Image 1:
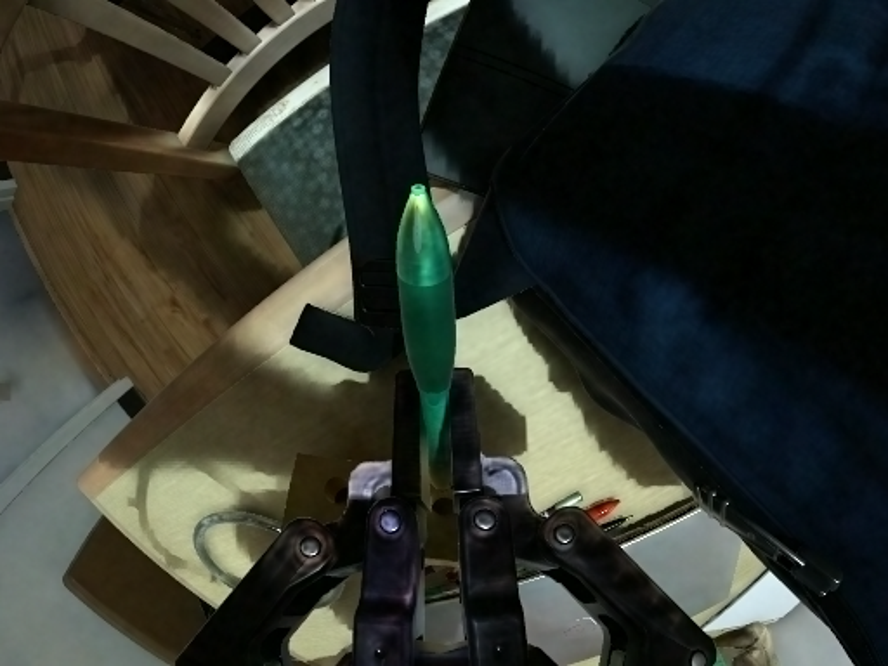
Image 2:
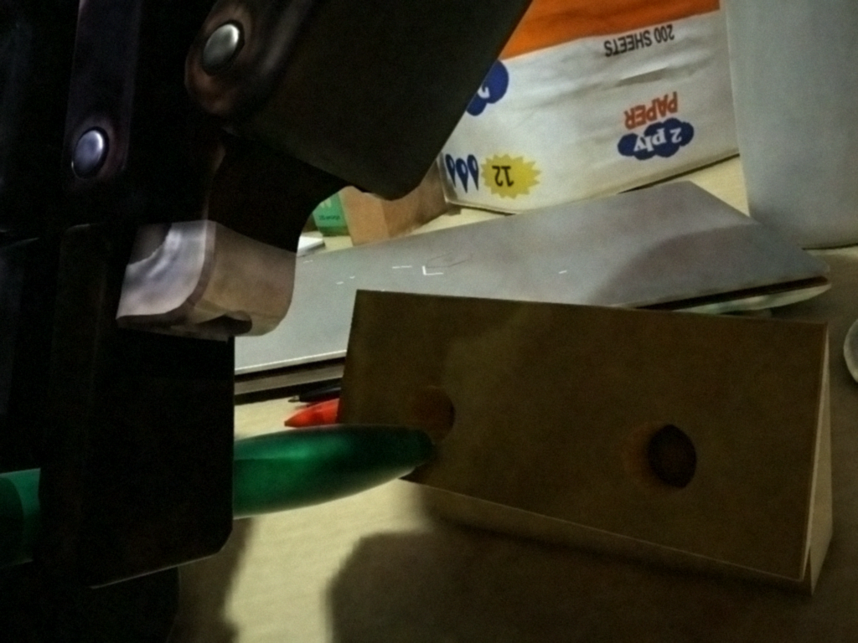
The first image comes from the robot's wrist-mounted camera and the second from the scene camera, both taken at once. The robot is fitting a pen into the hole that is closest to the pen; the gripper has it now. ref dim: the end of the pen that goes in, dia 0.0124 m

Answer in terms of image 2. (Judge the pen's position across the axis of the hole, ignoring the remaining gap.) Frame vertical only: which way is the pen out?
Toward the bottom

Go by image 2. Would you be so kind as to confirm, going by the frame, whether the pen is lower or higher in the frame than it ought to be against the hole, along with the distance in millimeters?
Lower, 7.0 mm

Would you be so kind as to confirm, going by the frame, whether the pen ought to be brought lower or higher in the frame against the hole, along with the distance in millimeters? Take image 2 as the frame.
Higher, 7.0 mm

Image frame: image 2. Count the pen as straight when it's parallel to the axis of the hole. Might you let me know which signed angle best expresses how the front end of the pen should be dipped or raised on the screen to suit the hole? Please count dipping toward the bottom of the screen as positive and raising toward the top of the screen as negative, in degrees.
+5°

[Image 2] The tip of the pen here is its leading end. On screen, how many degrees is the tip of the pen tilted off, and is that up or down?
5°, up

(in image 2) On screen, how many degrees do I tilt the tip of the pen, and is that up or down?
5°, down
